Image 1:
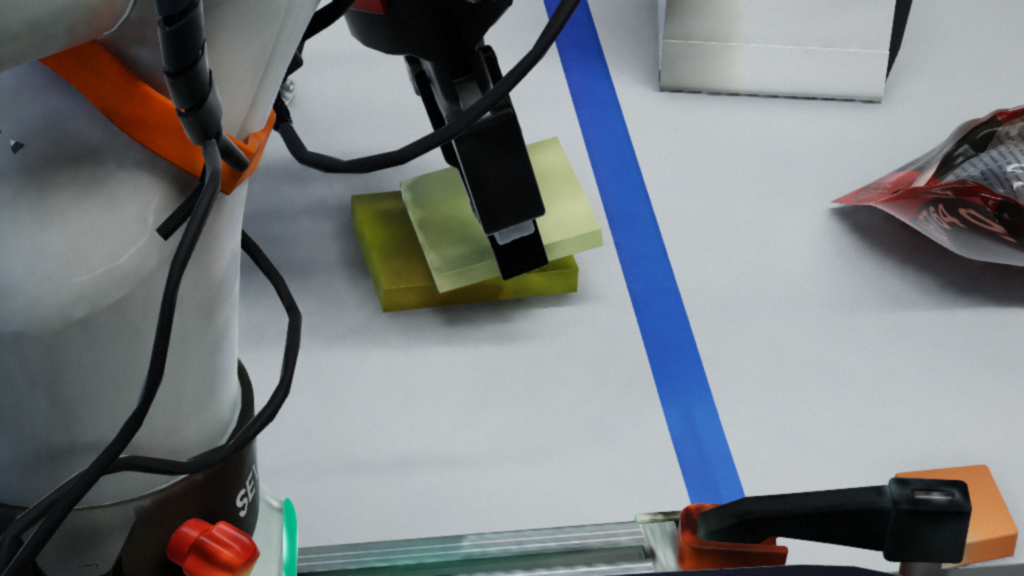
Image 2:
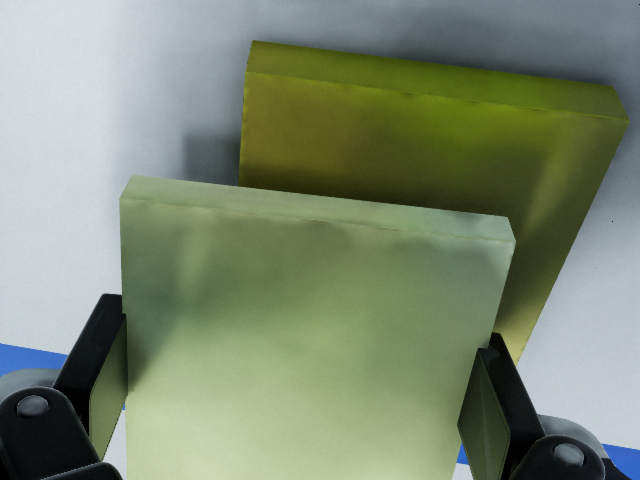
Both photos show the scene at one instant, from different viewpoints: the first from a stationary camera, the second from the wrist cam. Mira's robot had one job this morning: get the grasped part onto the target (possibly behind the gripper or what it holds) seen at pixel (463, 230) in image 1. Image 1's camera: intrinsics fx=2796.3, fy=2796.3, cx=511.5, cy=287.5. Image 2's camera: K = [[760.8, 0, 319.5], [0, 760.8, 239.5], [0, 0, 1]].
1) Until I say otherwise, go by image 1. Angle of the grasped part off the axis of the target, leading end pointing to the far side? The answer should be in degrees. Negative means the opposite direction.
3

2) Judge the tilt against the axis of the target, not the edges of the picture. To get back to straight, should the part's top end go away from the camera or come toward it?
Away

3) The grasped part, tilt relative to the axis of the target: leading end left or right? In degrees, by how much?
right, 11 degrees

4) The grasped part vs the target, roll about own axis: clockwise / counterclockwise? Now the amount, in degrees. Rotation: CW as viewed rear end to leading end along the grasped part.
0 degrees

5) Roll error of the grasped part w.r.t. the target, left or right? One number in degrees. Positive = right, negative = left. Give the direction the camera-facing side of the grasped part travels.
0

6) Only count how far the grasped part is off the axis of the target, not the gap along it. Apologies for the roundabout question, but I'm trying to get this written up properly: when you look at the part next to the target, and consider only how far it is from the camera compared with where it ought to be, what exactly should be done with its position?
Move it farther from the camera
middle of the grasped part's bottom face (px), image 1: [501, 221]
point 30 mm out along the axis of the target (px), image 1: [465, 176]
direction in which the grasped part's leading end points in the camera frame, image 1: [0.16, 0.77, 0.62]
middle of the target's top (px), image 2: [396, 263]
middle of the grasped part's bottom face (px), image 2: [303, 345]
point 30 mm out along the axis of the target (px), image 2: [402, 364]
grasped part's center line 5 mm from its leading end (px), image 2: [303, 359]
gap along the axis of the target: 17 mm
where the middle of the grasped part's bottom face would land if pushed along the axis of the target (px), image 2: [307, 291]
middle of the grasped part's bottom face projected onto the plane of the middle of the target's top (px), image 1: [499, 252]

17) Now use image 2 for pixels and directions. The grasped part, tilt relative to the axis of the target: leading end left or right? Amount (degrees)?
left, 1 degree
